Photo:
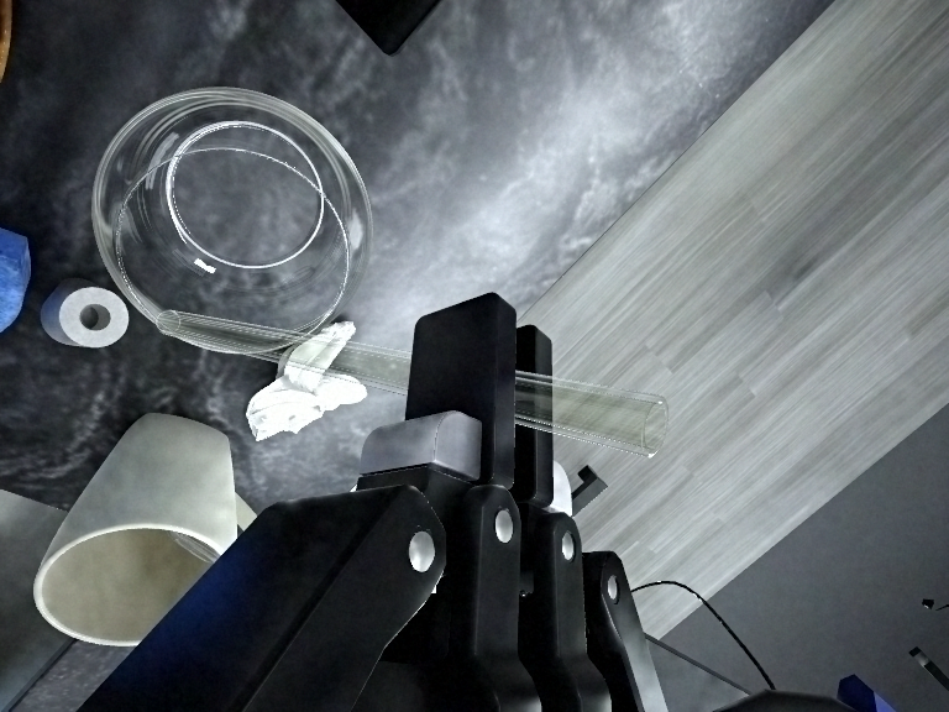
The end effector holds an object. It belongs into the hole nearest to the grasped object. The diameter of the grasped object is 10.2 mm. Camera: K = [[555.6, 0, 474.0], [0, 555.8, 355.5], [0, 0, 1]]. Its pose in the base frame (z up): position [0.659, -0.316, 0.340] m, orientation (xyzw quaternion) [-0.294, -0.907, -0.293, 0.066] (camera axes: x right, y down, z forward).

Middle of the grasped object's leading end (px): (168, 322)
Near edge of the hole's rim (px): (79, 317)
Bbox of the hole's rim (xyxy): [79, 303, 110, 330]

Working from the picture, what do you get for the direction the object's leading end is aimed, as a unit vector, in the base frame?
[0.57, -0.07, -0.82]

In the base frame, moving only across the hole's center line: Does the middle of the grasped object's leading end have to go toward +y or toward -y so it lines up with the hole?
-y
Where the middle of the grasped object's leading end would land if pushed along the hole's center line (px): (96, 320)
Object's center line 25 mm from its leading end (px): (192, 327)
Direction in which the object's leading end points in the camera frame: [-0.74, -0.12, 0.66]
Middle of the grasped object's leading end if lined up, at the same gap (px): (167, 318)
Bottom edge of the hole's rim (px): (95, 330)
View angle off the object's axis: 20°
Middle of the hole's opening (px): (95, 317)

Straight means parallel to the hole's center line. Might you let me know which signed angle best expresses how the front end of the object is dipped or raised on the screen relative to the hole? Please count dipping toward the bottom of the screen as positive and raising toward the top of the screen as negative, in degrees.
-4°

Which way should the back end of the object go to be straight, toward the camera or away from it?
Away from the camera, by 3°.

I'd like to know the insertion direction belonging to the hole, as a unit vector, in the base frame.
[0.64, -0.06, -0.77]
